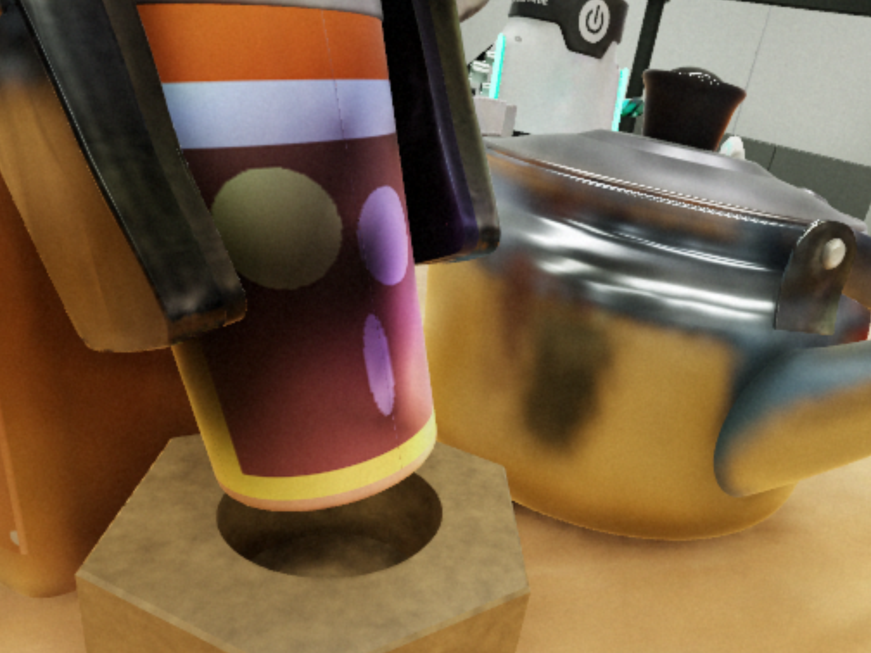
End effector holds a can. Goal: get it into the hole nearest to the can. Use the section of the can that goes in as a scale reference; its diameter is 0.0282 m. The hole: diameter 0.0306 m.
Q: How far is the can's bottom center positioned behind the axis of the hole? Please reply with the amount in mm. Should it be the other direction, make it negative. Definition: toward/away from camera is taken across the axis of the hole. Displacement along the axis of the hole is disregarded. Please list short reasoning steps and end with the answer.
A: Bottom at (332, 456), hole at (336, 506)
Gap along the axis ≈ 10.1 mm
Pushed straight in, it lands at (328, 518)
Its miss has a component of 12.1 px toward the viewer
Scale that way ≈ 4.24 px/mm
Offset = 12.1 / 4.24 = 2.9 mm
=> -2.9
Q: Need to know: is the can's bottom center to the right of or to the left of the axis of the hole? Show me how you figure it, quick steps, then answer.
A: Bottom at (332, 456), hole at (336, 506)
Gap along the axis ≈ 10.1 mm
Pushed straight in, it lands at (328, 518)
Its miss has a component of 7.2 px to the left
Scale that way ≈ 7.39 px/mm
Offset = 7.2 / 7.39 = 1.0 mm
=> left
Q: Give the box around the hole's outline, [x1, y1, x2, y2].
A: [217, 452, 441, 578]
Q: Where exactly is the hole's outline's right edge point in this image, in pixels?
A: (442, 508)
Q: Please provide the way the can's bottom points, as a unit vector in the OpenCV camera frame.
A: [0.03, 0.89, 0.45]
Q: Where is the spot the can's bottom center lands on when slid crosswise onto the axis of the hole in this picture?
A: (340, 445)
